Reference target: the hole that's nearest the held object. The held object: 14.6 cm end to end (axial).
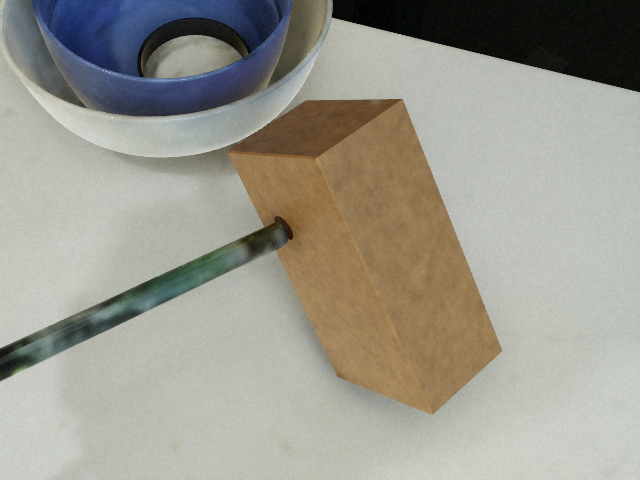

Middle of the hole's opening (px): [283, 228]
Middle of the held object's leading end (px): [282, 232]
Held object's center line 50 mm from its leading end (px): [153, 293]
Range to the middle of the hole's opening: 30.8 cm
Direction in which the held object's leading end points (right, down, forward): [0.75, -0.37, 0.55]
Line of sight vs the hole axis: 66°
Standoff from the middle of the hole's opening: 1 mm
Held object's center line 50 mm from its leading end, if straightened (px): [161, 319]
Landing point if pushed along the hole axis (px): [284, 231]

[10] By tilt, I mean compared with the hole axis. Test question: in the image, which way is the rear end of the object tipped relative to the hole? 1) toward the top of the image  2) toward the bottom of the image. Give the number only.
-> 1

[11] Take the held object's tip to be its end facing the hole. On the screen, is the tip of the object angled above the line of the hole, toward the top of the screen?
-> No

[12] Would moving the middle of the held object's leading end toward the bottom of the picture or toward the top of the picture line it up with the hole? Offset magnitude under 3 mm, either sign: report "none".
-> none

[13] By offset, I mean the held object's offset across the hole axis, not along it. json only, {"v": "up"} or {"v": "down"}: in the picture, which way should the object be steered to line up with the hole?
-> {"v": "up"}

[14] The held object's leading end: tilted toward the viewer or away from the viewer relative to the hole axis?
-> Away

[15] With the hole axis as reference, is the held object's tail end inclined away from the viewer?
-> No
